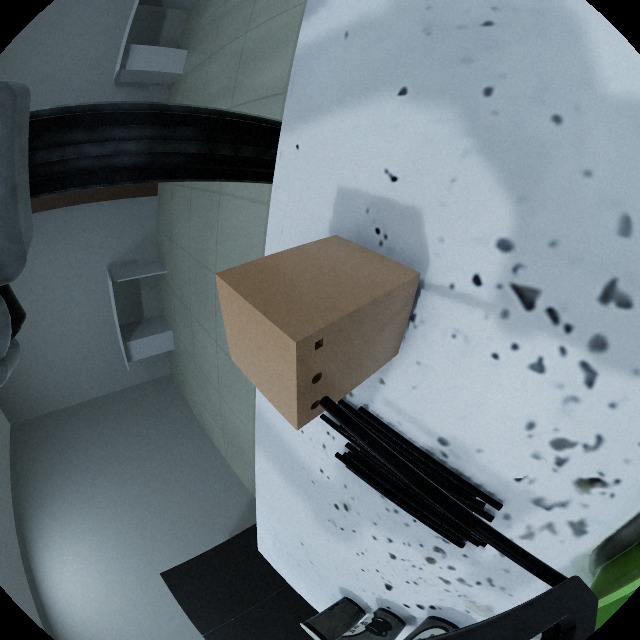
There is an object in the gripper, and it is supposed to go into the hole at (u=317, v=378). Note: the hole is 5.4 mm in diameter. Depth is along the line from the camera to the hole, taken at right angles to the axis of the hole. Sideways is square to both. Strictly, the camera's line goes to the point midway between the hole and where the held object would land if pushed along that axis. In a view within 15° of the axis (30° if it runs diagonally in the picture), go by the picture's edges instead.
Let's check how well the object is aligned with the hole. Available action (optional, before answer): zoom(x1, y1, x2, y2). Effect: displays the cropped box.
zoom(300, 350, 410, 460)
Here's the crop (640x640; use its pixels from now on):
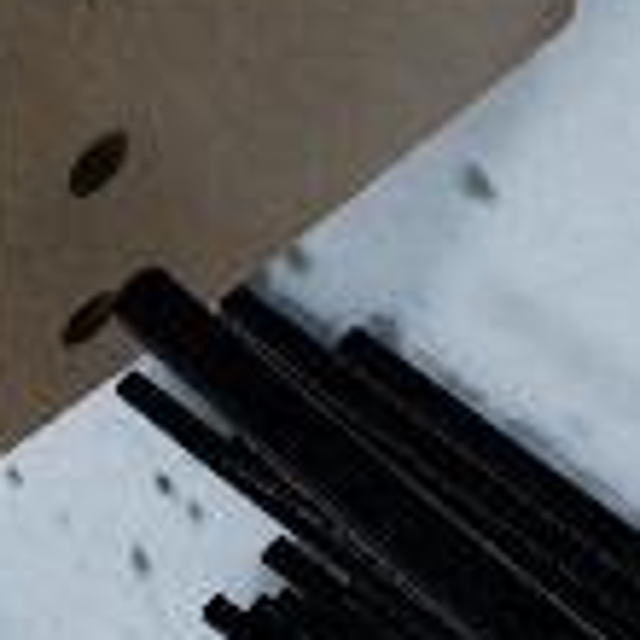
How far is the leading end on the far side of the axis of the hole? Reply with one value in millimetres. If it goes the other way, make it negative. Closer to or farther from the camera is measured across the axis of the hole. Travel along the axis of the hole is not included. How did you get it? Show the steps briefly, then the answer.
Leading end at (139, 295), hole at (99, 164)
Gap along the axis ≈ 6.3 mm
Pushed straight in, it lands at (76, 239)
Its miss has a component of 33.1 px farther from the camera
Scale that way ≈ 6.73 px/mm
Offset = 33.1 / 6.73 = 4.9 mm
Answer: +4.9
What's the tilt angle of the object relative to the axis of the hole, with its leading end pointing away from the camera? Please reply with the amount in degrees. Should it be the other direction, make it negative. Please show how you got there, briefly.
If it were straight, the object would be seen about 66° from end-on
It's seen about 58° from end-on
Its tail end leans 66 - 58 = 8° closer to the camera, so its leading end points farther from the camera
Answer: +8
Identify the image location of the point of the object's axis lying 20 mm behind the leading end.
(346, 478)
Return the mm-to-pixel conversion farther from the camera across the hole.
7.0
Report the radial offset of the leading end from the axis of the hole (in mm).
6.9
